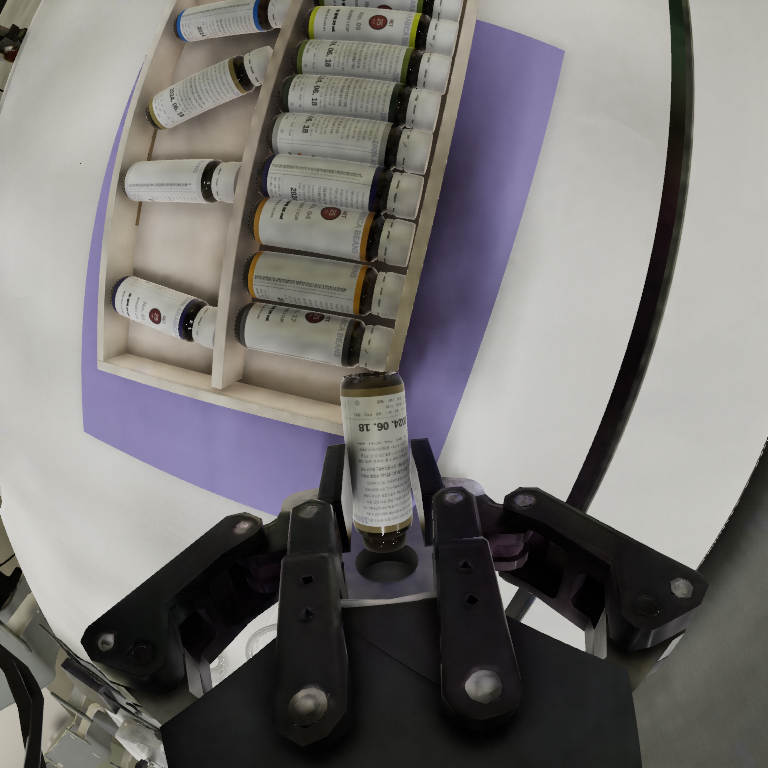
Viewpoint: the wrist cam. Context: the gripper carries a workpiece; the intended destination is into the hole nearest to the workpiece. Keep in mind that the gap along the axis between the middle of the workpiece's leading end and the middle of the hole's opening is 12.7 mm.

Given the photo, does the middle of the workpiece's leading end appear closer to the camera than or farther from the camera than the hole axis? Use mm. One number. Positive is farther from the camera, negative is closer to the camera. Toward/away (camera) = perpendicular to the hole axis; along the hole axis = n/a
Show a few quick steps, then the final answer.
Leading end at [384, 541], hole at [386, 560]
Gap along the axis ≈ 12.7 mm
Pushed straight in, it lands at [386, 563]
Its miss has a component of 2.7 px closer to the camera
Scale that way ≈ 1.49 px/mm
Offset = 2.7 / 1.49 = 1.8 mm
=> -1.8

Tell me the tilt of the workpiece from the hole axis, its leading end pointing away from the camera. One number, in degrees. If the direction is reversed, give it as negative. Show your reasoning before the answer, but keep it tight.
Leading end at [384, 541]
50 mm back along its center line: [375, 426]
If it were straight, that would be at [375, 433]
The difference has a component of 8.5 px farther from the camera
At about 1.03 px/mm, that's 8.5 / 1.03 = 8.3 mm
Its back end leans asin(8.3 / 50) = 10° that way, so its leading end points closer to the camera
=> -10
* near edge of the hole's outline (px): [388, 582]
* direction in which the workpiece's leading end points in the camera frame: [0.08, 0.99, 0.11]
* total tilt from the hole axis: 10 degrees
